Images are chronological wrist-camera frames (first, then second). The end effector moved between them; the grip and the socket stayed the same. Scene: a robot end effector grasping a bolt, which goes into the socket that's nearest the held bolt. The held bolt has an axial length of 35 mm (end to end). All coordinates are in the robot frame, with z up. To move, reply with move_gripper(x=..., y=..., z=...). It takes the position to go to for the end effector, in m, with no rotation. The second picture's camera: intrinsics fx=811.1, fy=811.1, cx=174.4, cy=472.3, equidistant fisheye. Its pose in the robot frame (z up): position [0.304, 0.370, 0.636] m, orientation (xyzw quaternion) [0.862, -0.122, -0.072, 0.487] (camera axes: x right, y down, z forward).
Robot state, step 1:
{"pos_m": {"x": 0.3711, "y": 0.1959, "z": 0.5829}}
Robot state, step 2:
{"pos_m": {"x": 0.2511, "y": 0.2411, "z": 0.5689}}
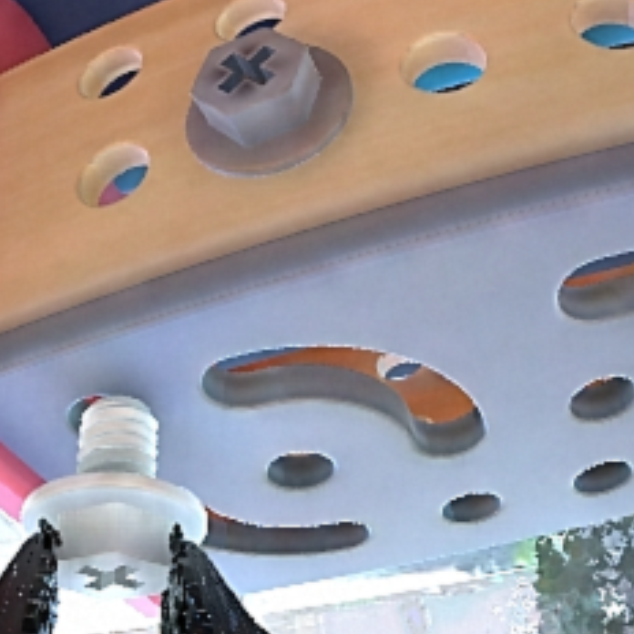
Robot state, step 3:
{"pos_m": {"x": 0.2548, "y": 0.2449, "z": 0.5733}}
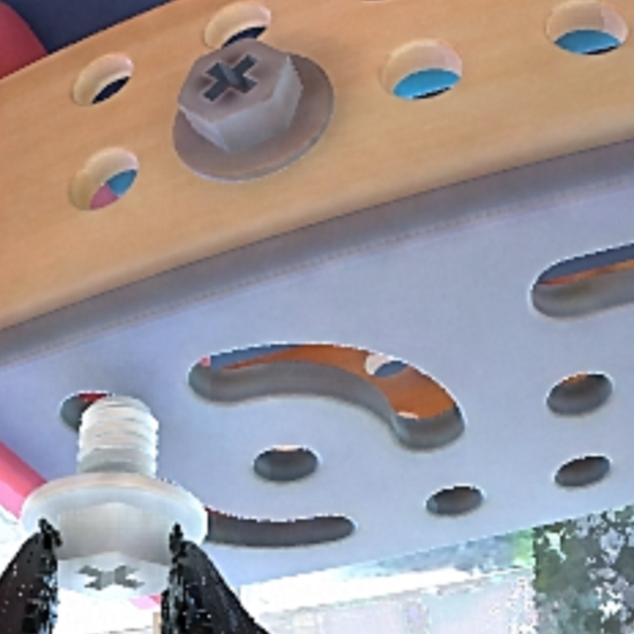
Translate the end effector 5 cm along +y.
move_gripper(x=0.2548, y=0.2949, z=0.5733)
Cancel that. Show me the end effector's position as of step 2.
{"x": 0.2511, "y": 0.2411, "z": 0.5689}
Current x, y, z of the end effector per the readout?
{"x": 0.2548, "y": 0.2449, "z": 0.5733}
